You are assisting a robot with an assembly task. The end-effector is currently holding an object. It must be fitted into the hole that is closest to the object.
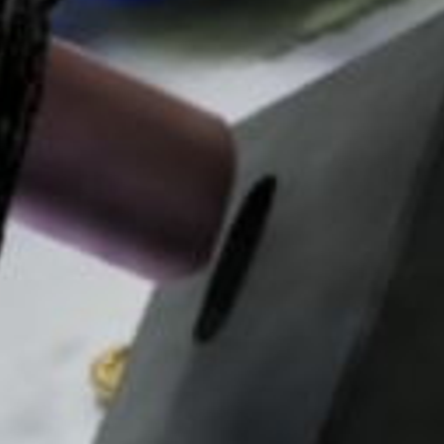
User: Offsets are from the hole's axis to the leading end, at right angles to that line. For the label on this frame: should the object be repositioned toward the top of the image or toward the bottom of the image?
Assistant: Bottom
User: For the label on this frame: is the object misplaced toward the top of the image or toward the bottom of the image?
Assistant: Top
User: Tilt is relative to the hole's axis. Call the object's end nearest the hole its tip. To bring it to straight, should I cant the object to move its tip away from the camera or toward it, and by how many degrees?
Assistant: Tip toward the camera, 9°
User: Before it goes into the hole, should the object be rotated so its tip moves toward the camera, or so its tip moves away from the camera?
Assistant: It should be rotated so its tip moves toward the camera.
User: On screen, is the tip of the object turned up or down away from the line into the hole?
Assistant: up
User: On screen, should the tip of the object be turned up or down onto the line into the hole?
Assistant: down
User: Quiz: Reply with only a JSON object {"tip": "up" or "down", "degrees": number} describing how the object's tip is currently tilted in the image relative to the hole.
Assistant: {"tip": "up", "degrees": 3}
